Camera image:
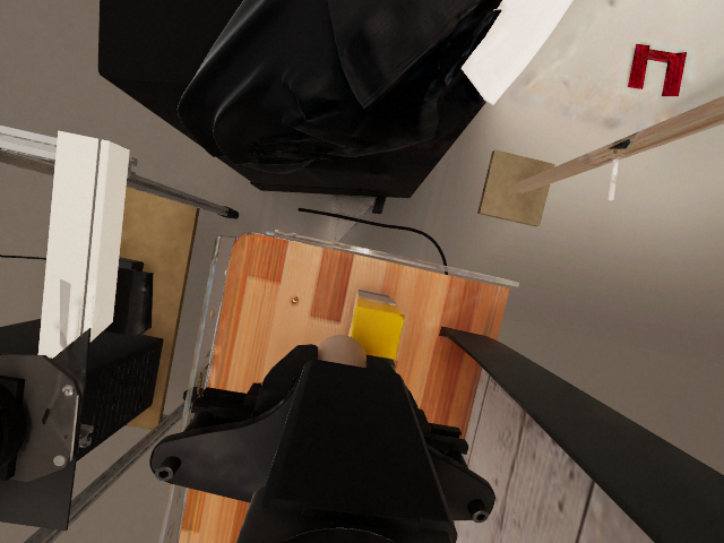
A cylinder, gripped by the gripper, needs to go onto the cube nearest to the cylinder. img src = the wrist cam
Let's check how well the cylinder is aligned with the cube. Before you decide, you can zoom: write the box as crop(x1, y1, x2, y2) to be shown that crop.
crop(270, 200, 490, 420)
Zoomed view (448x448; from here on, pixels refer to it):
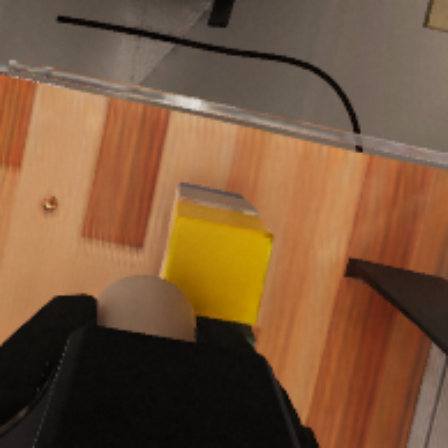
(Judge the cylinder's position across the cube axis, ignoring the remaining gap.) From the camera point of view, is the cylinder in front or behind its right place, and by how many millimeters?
Behind, 9.5 mm
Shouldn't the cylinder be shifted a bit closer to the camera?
Yes
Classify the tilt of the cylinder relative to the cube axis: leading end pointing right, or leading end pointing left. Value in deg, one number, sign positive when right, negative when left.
1
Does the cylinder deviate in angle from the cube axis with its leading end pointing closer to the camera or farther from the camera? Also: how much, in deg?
closer, 9°
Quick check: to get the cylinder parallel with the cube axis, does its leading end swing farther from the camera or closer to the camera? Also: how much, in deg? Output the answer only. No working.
farther, 9°
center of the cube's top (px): (217, 272)
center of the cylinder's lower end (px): (142, 322)
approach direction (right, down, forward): [-0.03, -0.06, 1.00]
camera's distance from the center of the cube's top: 16.7 cm
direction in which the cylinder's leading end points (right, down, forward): [-0.03, -0.22, 0.97]
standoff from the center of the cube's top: 9.7 mm
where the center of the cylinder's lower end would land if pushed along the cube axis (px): (144, 309)
